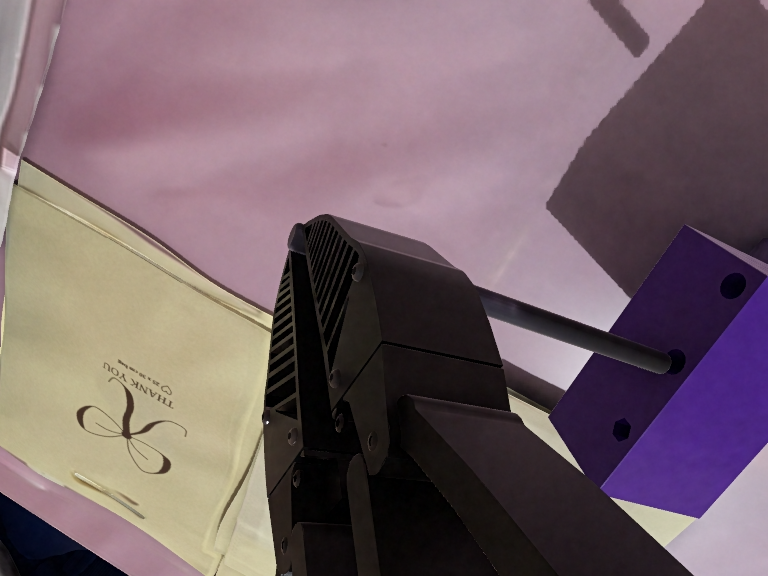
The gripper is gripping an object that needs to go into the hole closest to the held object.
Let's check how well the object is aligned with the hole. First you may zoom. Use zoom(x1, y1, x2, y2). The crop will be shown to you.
zoom(570, 310, 680, 420)
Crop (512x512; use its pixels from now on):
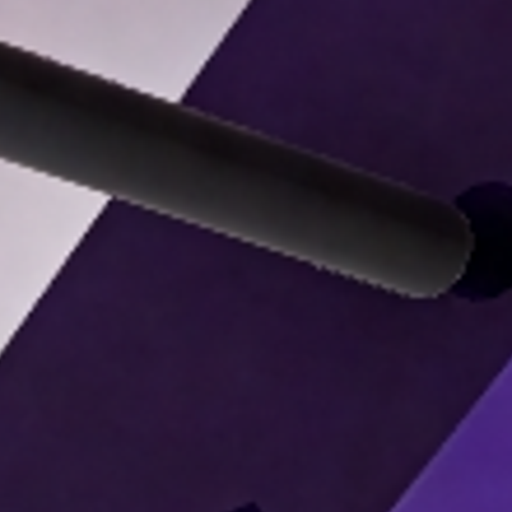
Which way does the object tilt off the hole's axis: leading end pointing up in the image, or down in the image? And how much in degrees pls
Up, 1°
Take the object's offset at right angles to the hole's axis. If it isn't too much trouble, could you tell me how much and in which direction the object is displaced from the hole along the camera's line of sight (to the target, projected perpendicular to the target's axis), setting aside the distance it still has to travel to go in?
1 mm toward the camera
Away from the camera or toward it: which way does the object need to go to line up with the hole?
away
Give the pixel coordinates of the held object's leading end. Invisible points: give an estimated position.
(434, 250)
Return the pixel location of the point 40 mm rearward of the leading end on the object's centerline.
(33, 111)
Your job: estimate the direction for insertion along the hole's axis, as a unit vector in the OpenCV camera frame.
[0.88, 0.30, 0.36]
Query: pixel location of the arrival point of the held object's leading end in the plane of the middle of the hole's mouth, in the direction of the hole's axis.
(488, 269)
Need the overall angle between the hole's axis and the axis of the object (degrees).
1°
